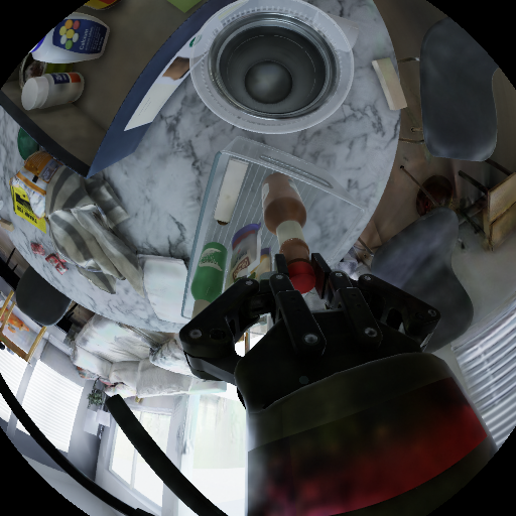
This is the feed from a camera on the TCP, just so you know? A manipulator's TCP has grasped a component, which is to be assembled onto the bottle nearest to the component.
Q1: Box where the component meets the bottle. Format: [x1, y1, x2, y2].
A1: [250, 220, 360, 330]
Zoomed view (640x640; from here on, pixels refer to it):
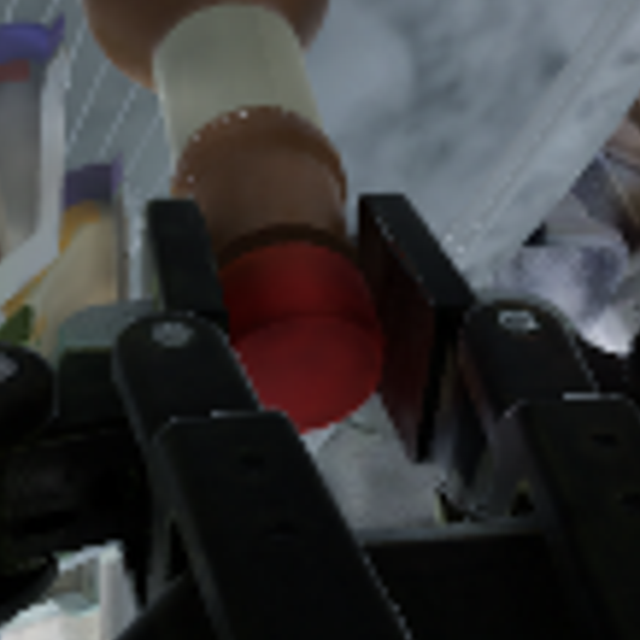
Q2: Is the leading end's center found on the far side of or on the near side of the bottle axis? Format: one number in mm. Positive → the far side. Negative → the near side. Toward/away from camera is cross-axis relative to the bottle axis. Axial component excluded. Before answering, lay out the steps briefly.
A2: Leading end at (281, 311), bottle at (279, 286)
Gap along the axis ≈ 2.9 mm
Pushed straight on, it lands at (278, 296)
Its miss has a component of 9.6 px to the far side
Scale that way ≈ 5.16 px/mm
Offset = 9.6 / 5.16 = 1.9 mm
=> +1.9
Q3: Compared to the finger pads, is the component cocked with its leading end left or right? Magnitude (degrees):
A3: Right, 1 degree
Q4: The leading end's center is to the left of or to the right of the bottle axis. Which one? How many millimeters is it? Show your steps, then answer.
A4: Leading end at (281, 311), bottle at (279, 286)
Gap along the axis ≈ 2.9 mm
Pushed straight on, it lands at (278, 296)
Its miss has a component of 2.3 px left
Scale that way ≈ 7.22 px/mm
Offset = 2.3 / 7.22 = 0.3 mm
=> Left, 0.3 mm
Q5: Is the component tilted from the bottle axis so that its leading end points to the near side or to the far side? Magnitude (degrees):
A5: Near side, 1 degree
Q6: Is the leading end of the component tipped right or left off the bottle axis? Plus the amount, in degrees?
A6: 0 degrees
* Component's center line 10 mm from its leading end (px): (291, 365)
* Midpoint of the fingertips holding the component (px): (269, 259)
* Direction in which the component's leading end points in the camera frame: [0.00, -0.65, 0.76]
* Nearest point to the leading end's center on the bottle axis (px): (281, 301)
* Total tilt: 1 degree
